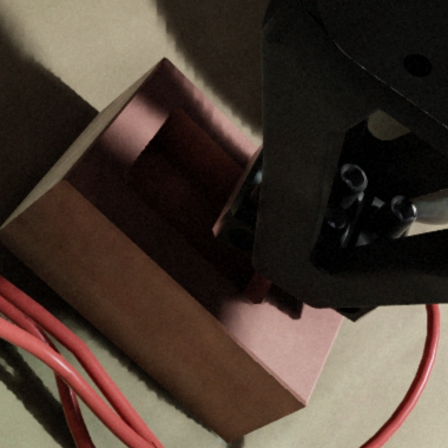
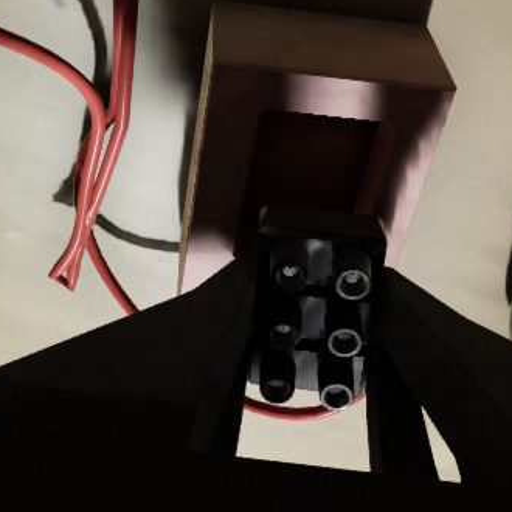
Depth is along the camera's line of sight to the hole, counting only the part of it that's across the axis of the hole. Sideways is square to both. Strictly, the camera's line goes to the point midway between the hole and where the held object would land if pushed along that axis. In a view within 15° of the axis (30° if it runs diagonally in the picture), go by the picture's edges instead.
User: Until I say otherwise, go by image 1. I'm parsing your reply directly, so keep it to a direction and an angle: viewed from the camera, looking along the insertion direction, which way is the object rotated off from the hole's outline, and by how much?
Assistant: counterclockwise 4°
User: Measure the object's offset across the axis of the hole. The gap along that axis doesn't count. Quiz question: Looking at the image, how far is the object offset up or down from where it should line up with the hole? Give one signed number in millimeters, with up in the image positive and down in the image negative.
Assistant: -13.8 mm
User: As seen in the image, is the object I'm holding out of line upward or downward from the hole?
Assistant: downward
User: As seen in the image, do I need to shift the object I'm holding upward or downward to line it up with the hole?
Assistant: upward
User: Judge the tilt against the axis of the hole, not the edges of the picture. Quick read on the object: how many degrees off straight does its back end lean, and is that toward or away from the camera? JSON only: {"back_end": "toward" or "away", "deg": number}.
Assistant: {"back_end": "toward", "deg": 11}
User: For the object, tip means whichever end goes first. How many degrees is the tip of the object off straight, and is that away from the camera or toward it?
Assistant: 11°, away from the camera
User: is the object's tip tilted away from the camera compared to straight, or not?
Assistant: yes
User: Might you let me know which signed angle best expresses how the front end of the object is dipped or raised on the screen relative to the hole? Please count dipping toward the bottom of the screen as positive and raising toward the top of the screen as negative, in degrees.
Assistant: +9°
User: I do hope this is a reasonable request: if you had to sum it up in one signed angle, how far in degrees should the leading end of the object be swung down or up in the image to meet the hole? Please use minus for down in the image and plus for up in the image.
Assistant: +9°
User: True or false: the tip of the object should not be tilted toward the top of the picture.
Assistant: False
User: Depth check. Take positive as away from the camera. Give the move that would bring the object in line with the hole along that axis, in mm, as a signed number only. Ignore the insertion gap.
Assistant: -7.9
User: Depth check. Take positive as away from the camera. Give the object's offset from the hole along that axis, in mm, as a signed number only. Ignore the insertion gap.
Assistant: +7.9
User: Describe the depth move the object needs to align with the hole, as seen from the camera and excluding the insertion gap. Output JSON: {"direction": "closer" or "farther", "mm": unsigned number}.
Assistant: {"direction": "closer", "mm": 7.9}
